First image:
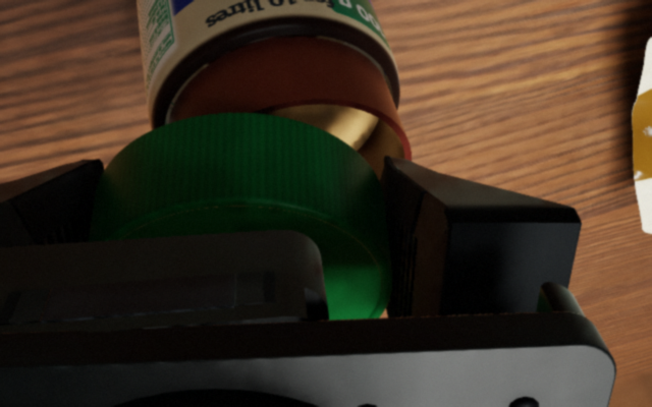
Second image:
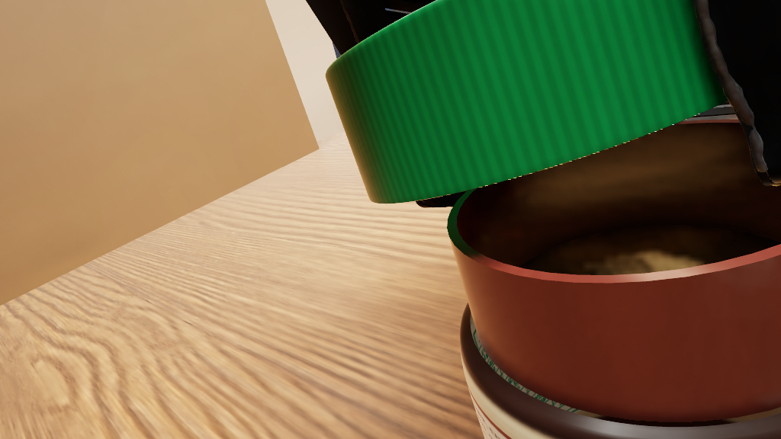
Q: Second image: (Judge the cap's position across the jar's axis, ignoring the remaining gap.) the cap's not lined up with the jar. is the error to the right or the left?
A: to the left
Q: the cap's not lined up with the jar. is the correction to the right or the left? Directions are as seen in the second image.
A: to the right
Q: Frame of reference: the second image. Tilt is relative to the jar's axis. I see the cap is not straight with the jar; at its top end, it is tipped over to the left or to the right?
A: It is tipped to the left.
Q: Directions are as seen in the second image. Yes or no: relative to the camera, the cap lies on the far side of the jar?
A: Yes
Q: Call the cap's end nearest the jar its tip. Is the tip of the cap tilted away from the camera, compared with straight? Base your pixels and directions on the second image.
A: No
